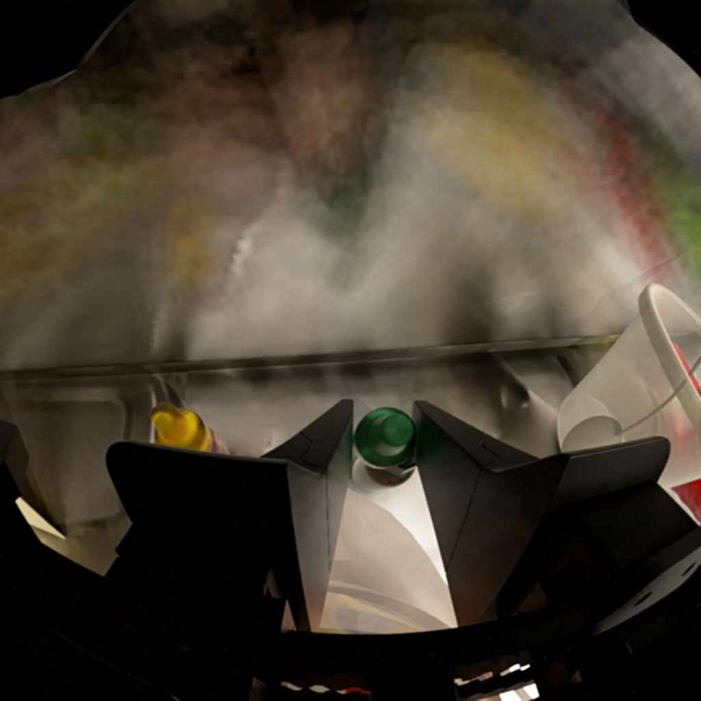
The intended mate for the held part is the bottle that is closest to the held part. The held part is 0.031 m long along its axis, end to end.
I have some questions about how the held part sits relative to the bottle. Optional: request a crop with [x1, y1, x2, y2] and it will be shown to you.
[320, 340, 480, 500]
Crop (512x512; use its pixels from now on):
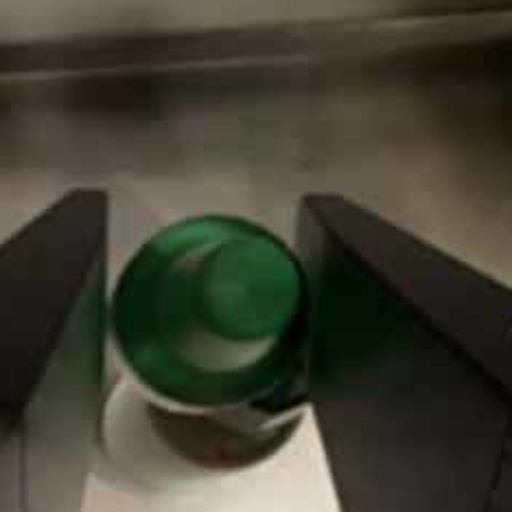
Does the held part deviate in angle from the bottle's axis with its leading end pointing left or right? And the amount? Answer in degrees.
8° right
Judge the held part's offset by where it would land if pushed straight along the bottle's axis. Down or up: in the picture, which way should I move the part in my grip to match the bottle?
down
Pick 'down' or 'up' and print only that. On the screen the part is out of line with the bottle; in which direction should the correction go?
down
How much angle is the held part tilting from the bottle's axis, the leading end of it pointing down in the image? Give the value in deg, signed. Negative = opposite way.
-11
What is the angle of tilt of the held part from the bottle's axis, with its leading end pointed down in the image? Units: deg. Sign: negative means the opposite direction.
-11
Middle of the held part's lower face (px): (197, 322)
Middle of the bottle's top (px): (272, 351)
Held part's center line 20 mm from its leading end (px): (216, 298)
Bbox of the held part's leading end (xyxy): [105, 232, 287, 413]
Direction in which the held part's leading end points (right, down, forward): [0.01, 0.38, 0.92]
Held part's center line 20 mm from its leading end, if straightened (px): (244, 258)
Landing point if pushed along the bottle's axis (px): (183, 340)
